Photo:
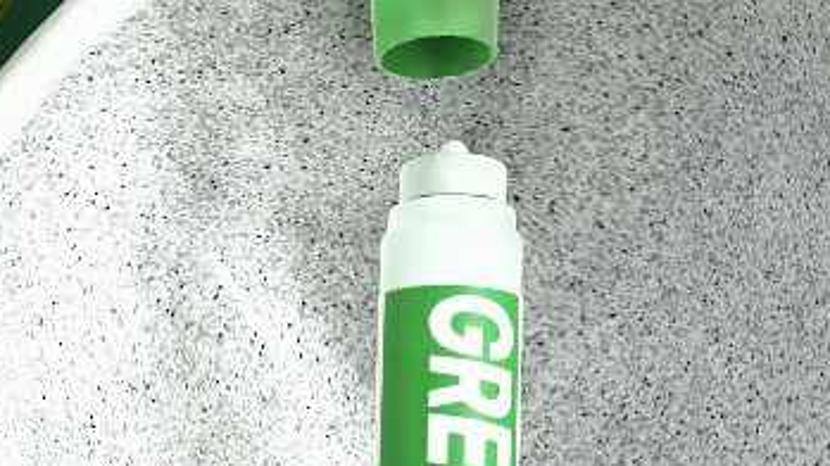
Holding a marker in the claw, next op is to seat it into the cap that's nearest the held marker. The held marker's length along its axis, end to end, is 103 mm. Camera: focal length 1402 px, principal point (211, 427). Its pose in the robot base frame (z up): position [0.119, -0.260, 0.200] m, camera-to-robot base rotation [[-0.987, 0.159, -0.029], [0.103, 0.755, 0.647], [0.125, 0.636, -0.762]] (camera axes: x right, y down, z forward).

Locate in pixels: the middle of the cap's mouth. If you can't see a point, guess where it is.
(435, 57)

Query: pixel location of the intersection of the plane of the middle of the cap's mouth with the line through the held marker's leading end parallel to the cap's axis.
(450, 56)

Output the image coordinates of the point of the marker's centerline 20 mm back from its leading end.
(449, 292)

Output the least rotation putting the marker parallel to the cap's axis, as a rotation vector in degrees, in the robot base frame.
[0, -2, 2]

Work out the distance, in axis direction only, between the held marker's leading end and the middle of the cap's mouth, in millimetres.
11.6

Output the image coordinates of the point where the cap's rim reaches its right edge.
(492, 53)

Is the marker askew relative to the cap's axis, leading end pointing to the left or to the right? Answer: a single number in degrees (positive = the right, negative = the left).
3

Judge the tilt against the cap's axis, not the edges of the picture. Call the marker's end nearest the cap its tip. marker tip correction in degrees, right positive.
-3

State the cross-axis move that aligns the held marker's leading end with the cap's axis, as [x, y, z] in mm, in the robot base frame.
[1.8, 0.2, -0.6]

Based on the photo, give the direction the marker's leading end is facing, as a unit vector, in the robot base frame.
[-0.21, -0.67, -0.72]

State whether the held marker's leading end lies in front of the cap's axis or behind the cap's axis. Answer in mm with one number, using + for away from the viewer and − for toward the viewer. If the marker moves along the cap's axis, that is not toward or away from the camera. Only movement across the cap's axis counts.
-0.2
